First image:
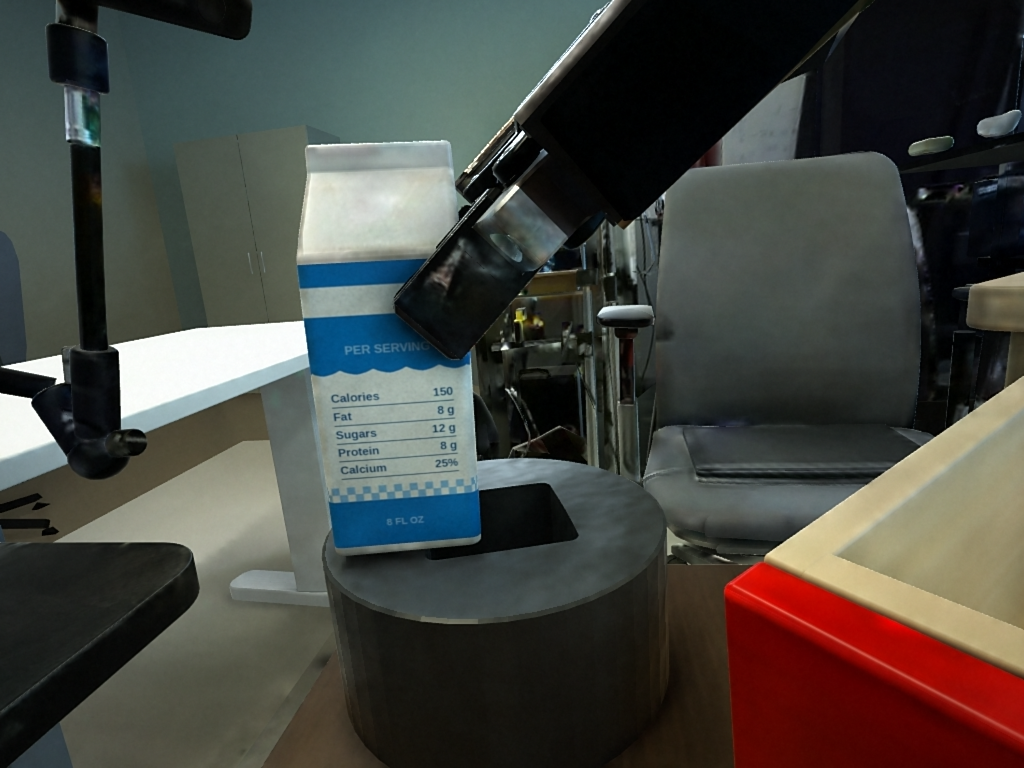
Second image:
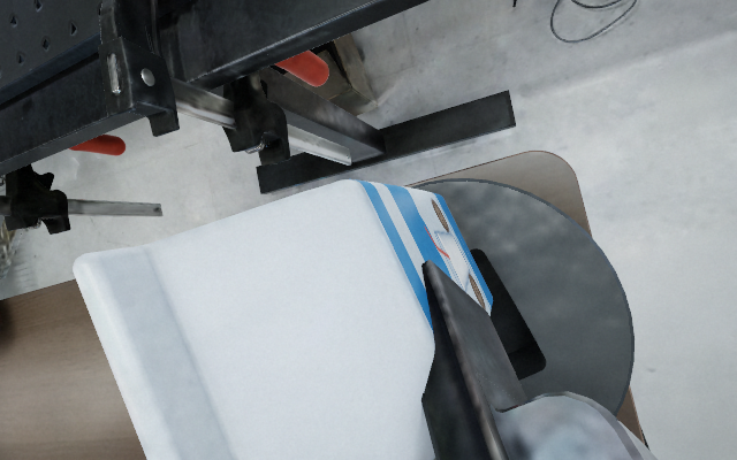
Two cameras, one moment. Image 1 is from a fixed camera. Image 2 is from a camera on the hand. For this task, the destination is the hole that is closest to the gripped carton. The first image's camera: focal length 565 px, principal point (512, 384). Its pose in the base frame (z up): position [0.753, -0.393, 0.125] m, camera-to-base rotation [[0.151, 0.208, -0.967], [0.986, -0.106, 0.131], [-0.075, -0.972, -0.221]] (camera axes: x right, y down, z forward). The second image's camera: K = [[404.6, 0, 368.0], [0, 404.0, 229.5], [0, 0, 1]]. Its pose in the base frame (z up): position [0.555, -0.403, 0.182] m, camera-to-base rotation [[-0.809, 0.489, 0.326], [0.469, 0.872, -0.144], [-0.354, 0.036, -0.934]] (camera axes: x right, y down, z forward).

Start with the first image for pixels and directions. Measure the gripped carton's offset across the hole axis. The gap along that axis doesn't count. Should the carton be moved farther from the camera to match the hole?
Yes
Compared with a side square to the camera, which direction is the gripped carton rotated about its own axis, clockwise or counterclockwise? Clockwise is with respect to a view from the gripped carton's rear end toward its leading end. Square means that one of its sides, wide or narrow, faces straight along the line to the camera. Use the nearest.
Clockwise
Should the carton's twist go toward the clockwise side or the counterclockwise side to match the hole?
counterclockwise
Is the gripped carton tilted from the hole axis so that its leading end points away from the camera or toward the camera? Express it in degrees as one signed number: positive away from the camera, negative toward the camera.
0
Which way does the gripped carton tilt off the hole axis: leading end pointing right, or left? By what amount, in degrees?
Left, 1°
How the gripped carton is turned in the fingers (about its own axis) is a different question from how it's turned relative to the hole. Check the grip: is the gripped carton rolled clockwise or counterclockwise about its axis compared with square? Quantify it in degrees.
Clockwise, 8°
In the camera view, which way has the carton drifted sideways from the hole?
To the left
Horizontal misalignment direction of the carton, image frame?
left
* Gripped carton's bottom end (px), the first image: (414, 520)
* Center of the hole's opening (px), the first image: (494, 516)
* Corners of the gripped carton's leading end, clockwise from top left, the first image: (359, 499), (477, 489), (481, 545), (333, 559)
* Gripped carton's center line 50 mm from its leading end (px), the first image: (398, 355)
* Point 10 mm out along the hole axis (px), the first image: (492, 486)
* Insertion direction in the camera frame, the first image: [0.08, 0.97, 0.22]
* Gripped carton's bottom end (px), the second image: (415, 270)
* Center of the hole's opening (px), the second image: (455, 332)
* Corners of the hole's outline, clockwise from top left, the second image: (372, 301), (480, 244), (552, 368), (432, 415)
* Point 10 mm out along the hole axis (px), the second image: (450, 340)
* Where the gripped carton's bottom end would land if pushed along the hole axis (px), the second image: (417, 269)
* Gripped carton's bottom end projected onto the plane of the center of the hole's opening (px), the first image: (415, 528)
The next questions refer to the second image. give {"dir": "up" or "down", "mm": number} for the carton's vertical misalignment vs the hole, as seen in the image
{"dir": "up", "mm": 20.5}
